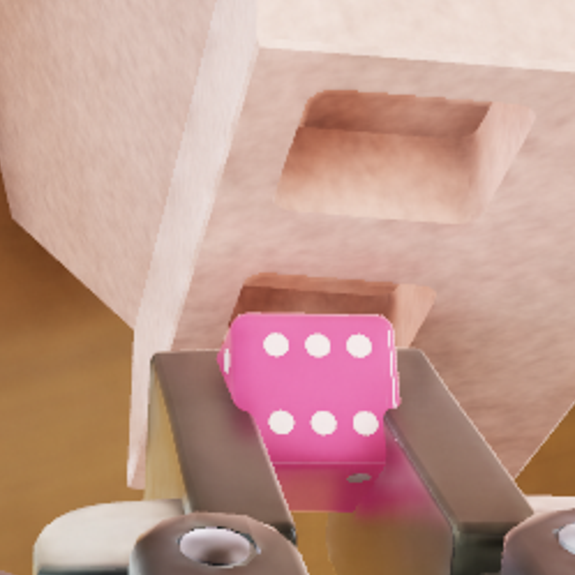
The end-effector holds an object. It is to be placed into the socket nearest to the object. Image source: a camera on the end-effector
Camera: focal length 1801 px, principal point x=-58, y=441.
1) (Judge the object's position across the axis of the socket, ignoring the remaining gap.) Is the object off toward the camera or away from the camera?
toward the camera
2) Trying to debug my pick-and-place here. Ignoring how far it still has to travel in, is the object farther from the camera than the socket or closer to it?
Closer
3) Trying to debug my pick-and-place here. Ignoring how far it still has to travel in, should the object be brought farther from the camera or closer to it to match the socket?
Farther
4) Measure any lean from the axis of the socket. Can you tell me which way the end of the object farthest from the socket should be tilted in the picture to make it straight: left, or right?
Left
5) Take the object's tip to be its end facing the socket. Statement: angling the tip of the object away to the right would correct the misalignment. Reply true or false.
true
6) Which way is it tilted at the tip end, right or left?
left
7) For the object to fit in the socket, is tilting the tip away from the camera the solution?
Yes
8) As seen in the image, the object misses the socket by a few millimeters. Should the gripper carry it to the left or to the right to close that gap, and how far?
To the right, 2 mm
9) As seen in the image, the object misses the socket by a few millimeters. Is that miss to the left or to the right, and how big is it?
To the left, 2 mm
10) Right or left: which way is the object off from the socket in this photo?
It's off to the left.
